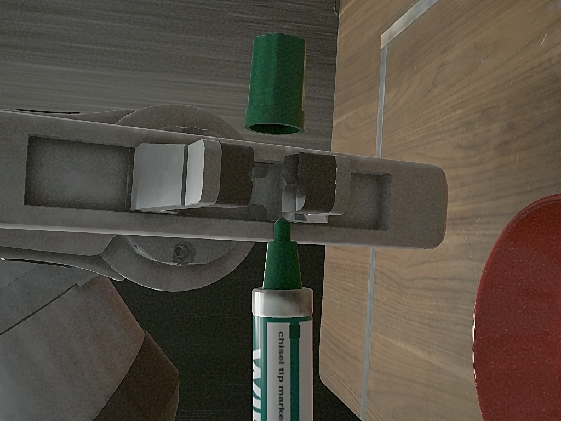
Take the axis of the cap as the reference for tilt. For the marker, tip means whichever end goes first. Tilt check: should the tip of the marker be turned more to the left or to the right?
right
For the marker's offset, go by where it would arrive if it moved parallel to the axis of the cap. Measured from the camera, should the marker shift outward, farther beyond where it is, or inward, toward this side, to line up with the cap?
Outward
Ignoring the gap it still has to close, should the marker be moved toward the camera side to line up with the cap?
No
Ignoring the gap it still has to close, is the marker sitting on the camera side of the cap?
Yes
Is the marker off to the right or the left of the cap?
It's off to the right.
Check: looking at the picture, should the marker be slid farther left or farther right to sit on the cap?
Farther left
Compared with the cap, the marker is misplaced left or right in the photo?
Right
